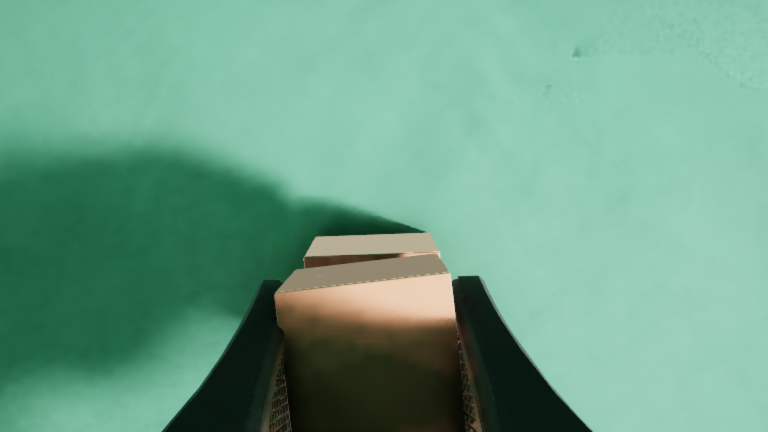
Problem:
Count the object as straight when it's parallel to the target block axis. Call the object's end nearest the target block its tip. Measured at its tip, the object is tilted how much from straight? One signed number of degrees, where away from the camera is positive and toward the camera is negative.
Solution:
+4°
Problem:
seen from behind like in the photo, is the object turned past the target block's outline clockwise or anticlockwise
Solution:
anticlockwise
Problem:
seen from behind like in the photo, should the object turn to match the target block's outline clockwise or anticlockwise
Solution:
clockwise
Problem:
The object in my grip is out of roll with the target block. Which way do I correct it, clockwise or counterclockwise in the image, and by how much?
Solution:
Clockwise, by 5°.
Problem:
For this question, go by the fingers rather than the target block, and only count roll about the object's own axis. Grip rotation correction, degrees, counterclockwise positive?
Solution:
-5°
